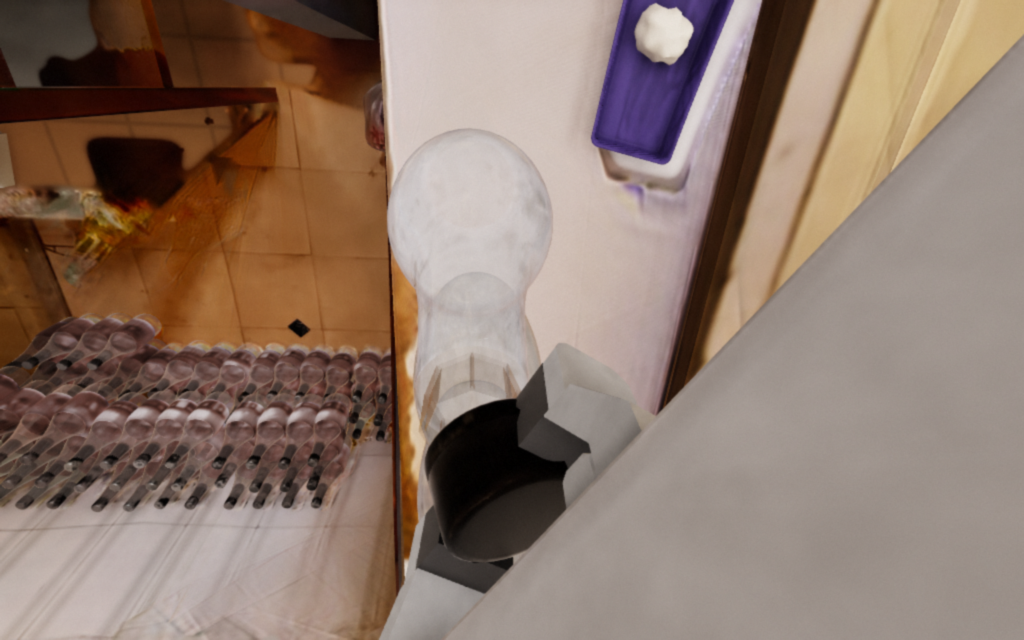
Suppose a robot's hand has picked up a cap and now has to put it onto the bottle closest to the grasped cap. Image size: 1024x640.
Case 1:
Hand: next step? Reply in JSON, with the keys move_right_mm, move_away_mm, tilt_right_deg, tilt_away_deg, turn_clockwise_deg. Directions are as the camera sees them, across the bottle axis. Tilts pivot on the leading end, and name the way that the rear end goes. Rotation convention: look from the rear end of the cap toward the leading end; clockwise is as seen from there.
{"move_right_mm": -4.1, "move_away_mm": 0.5, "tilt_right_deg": -16, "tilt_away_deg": -12, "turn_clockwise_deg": 0}
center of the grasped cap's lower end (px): (492, 446)
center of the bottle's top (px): (473, 429)
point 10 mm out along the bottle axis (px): (473, 461)
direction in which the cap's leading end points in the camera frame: [-0.35, -0.59, 0.73]
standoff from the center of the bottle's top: 6.5 mm
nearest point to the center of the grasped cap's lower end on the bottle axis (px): (473, 449)
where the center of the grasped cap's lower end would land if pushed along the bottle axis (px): (491, 426)
